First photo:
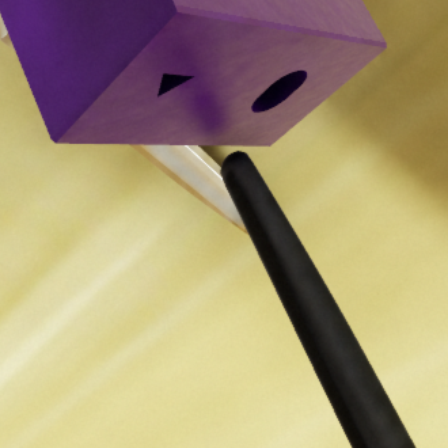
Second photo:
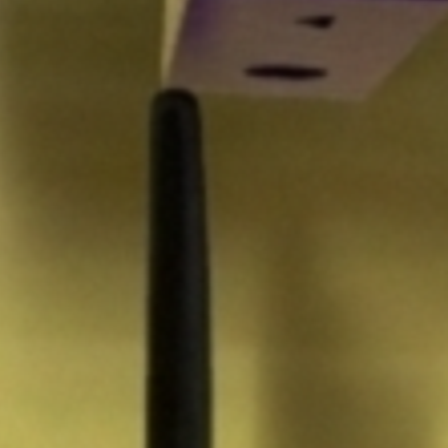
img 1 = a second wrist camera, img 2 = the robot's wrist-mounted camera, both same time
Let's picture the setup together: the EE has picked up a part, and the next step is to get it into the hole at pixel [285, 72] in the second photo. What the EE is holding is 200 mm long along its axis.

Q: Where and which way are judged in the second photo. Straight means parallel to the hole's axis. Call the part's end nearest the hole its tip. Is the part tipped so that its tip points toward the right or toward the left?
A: Its tip points toward the left.

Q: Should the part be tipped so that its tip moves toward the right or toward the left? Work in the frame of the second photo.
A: Its tip should move toward the right.

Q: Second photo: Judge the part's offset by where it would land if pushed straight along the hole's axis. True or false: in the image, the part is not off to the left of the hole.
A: False

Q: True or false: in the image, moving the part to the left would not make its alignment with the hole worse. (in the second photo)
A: False
